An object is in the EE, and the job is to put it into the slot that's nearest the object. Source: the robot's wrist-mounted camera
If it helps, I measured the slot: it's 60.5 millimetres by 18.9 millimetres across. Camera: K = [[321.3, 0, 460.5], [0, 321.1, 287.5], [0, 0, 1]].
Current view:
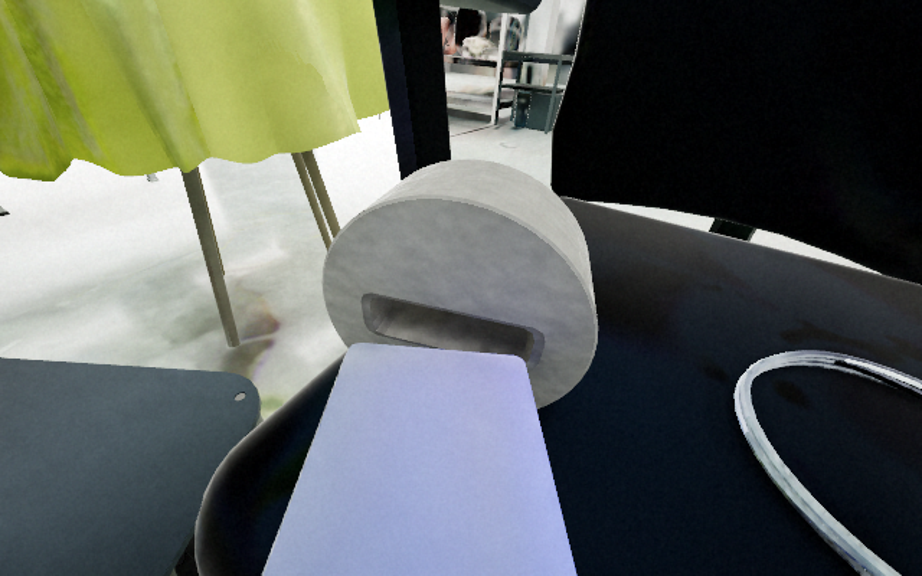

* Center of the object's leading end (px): (437, 361)
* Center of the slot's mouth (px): (448, 331)
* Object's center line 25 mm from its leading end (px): (433, 431)
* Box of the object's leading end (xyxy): [351, 338, 523, 381]
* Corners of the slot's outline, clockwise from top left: (368, 294), (537, 331), (526, 368), (373, 332)
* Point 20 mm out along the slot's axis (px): (430, 374)
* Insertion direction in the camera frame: [0.25, -0.56, 0.79]
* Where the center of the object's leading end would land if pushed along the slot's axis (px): (448, 335)

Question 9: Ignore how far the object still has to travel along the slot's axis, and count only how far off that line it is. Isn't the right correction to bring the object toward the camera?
Yes

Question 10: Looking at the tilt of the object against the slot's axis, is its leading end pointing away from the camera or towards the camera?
Away

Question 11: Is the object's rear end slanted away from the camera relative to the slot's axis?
No

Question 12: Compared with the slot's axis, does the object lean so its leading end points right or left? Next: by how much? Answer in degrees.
14° left

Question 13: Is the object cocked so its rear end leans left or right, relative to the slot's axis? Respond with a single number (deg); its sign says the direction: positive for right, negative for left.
14

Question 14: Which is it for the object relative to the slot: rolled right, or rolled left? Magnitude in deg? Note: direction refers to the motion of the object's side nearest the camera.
4° right
